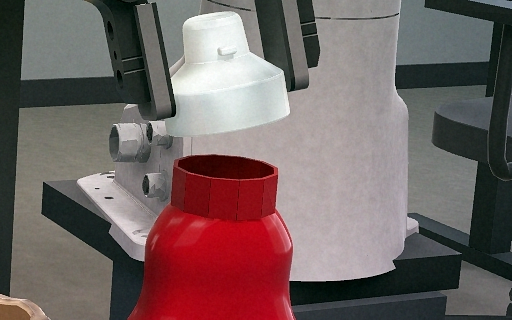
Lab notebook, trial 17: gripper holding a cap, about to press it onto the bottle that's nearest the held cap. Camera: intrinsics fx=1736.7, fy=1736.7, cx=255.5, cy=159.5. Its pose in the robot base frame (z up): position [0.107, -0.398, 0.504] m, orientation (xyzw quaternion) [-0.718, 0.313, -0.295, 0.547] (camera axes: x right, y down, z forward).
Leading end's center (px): (228, 123)
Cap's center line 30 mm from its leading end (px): (213, 34)
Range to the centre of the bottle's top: 57.6 cm
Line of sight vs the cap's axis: 81°
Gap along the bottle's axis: 1.42 cm
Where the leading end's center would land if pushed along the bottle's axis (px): (225, 164)
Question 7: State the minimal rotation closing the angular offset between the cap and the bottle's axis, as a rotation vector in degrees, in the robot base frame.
[13, 6, 0]
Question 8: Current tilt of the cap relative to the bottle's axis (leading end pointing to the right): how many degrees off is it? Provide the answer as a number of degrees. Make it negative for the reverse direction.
14
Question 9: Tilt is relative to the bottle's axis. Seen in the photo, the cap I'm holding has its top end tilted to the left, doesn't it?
Yes
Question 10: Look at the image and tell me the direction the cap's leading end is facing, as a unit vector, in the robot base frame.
[0.11, -0.22, -0.97]
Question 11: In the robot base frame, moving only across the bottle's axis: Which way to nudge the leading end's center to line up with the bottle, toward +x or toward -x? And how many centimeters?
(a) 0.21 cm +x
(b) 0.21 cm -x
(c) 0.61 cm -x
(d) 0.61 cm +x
b
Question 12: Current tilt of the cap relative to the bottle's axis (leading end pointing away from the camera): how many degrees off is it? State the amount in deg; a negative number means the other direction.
-3
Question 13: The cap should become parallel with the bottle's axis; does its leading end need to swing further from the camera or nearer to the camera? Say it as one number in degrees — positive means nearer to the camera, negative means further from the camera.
-3
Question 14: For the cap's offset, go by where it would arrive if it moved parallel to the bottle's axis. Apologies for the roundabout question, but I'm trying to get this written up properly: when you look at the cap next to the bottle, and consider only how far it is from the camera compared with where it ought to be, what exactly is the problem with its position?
It's too far from the camera
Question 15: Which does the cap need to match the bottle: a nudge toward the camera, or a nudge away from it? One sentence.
It needs a nudge toward the camera.
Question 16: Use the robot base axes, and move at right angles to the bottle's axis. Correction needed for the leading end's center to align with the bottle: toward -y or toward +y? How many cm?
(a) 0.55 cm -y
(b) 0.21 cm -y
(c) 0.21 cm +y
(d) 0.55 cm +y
b
